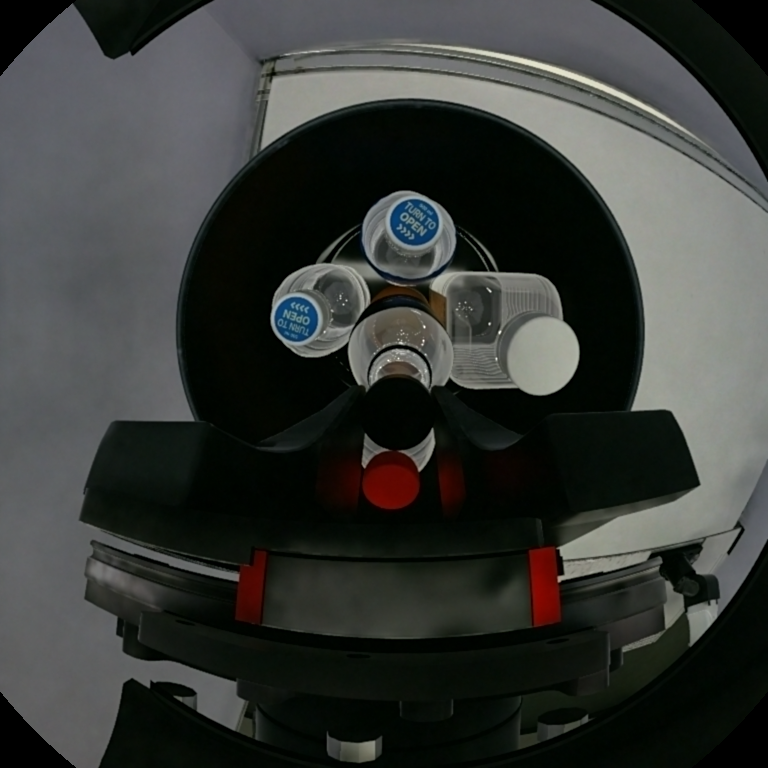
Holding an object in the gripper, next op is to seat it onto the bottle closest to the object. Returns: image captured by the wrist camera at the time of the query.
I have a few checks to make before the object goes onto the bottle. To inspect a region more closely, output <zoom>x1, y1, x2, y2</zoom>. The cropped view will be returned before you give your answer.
<zoom>340, 300, 500, 460</zoom>
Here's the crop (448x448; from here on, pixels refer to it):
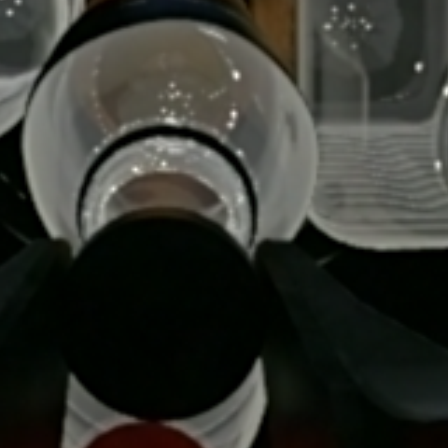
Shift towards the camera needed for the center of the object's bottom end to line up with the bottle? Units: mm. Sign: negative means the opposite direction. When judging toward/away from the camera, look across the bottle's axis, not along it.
7.5
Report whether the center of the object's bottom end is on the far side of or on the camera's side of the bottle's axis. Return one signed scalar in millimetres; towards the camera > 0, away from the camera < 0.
-7.5
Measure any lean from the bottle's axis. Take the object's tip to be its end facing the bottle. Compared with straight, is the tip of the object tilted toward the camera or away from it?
The tip is tilted 10° away from the camera.
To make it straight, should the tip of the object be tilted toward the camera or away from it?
The tip should be tilted 10° toward the camera.
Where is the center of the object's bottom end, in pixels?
[162, 305]
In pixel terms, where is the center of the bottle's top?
[165, 238]
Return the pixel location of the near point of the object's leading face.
[168, 205]
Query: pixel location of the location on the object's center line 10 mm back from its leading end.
[160, 321]
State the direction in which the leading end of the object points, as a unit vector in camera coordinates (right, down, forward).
[0.06, -0.15, 0.99]
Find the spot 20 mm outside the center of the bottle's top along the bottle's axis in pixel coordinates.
[162, 284]
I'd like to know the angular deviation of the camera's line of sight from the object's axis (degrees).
13°
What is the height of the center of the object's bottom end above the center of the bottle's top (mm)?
9.5 mm
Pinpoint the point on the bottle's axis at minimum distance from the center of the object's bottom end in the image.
[163, 258]
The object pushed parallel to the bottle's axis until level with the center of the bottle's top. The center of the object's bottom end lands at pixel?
[163, 283]
